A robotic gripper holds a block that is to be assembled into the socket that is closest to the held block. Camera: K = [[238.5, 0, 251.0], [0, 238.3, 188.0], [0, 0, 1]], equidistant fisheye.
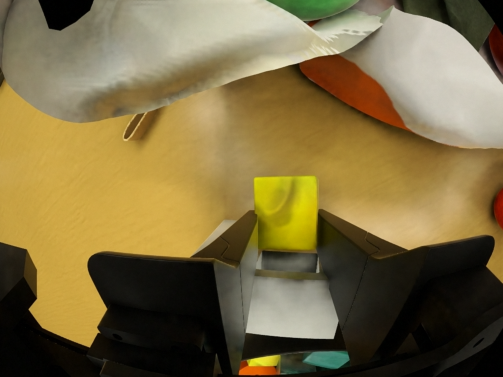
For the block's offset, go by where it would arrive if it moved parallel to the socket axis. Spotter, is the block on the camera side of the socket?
No
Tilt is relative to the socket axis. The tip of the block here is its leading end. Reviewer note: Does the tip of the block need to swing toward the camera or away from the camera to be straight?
The tip needs to swing 11° away from the camera.
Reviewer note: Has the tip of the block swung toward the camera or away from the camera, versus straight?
The tip has swung 11° toward the camera.
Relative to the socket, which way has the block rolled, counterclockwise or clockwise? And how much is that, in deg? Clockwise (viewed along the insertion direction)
6 degrees clockwise
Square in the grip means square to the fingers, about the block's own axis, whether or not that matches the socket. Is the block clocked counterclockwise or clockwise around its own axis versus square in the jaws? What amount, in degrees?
16 degrees clockwise
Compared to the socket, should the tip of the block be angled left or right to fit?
Left.
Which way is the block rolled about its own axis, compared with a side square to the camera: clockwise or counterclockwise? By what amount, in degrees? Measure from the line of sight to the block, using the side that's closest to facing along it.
9 degrees clockwise
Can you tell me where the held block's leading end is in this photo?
[288, 246]
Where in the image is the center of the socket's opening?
[288, 261]
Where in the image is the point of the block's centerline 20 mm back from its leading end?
[288, 203]
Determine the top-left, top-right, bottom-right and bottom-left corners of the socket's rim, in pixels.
[261, 250], [318, 253], [320, 273], [254, 268]
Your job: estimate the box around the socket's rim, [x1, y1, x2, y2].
[254, 250, 320, 273]
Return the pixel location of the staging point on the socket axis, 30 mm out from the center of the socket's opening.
[291, 198]
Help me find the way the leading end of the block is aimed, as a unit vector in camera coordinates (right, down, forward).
[0.02, 1.00, 0.01]
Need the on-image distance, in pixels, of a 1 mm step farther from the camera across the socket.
1.0
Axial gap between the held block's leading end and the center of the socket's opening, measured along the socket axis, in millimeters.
5.7 mm
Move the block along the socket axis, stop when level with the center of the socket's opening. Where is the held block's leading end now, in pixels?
[287, 256]
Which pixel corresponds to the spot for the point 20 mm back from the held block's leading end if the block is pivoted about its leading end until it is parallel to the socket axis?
[290, 205]
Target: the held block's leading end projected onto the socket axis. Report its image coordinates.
[289, 250]
